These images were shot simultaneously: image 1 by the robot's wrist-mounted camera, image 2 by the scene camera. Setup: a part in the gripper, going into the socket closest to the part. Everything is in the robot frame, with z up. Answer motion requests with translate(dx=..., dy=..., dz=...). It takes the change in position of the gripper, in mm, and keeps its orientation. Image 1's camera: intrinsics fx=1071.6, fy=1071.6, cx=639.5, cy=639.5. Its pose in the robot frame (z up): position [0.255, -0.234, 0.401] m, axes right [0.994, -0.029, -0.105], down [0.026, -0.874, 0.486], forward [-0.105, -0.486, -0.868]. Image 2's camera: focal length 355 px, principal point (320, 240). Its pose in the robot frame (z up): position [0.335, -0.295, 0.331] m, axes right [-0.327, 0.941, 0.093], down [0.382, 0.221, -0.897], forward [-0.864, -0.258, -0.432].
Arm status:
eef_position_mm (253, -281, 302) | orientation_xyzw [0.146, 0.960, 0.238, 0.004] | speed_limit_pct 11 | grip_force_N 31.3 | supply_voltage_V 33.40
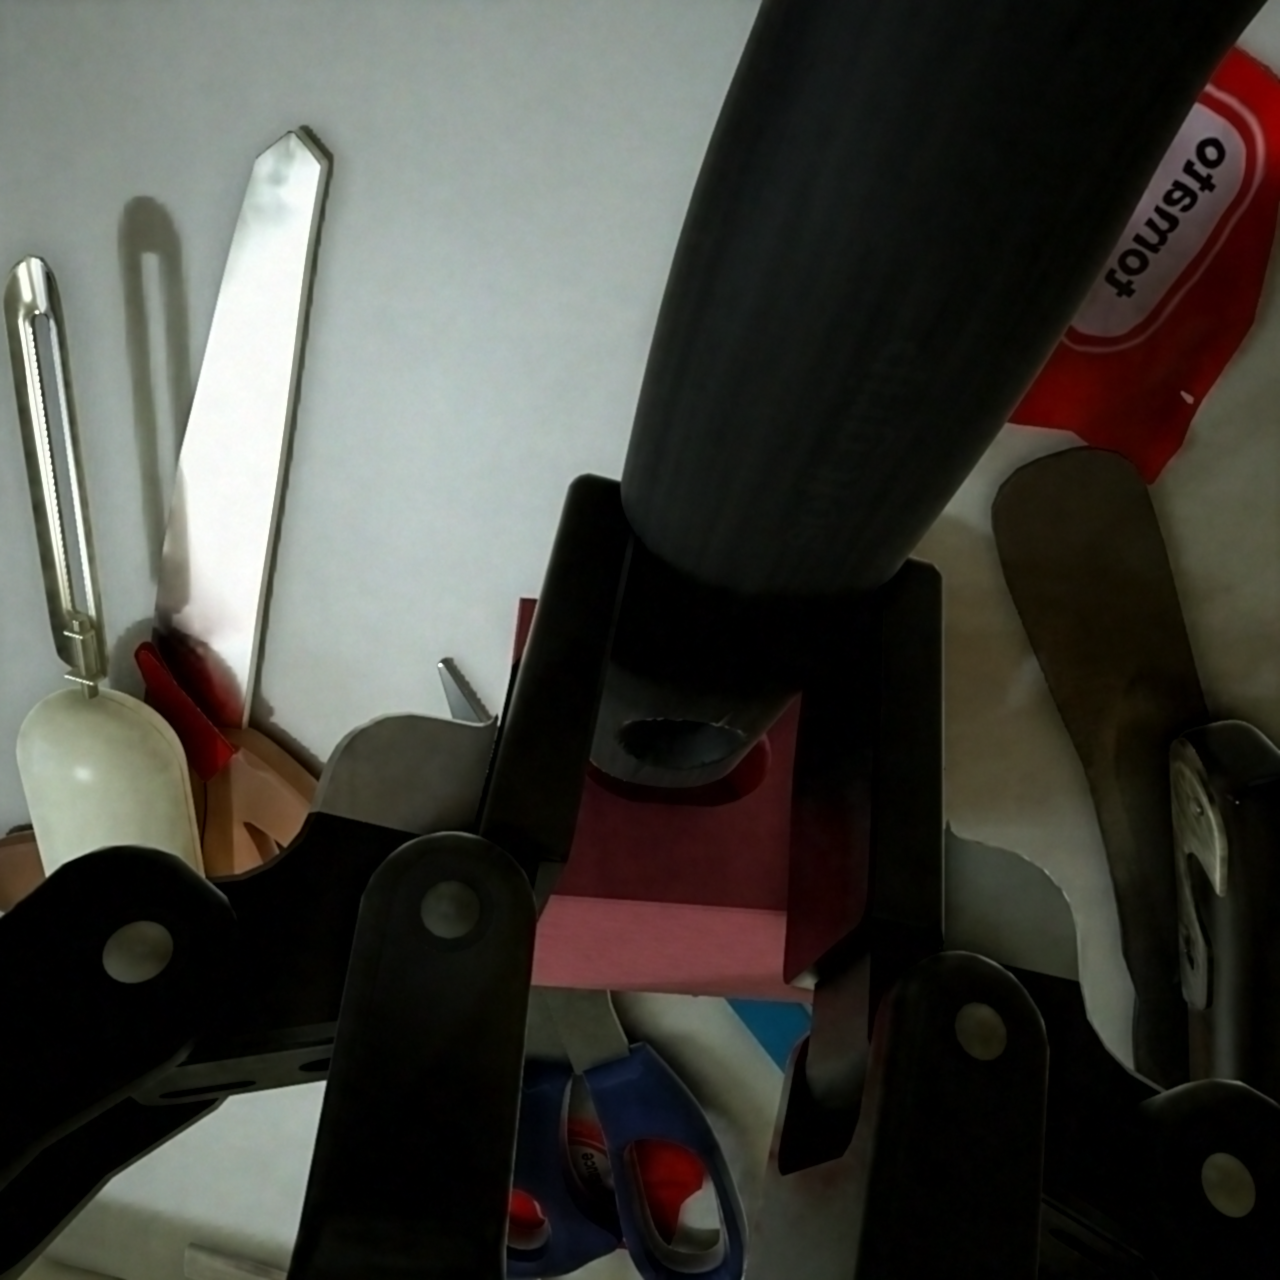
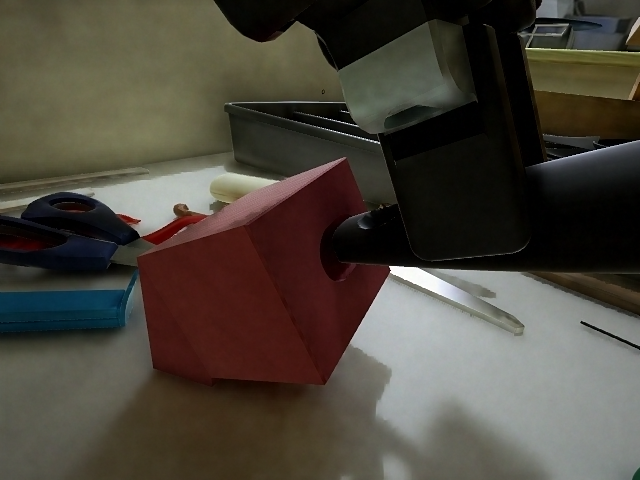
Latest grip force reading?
31.3 N

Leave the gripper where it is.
translate(dx=0, dy=0, dz=0)

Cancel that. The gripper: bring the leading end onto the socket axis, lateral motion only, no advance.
translate(dx=2, dy=0, dz=-1)
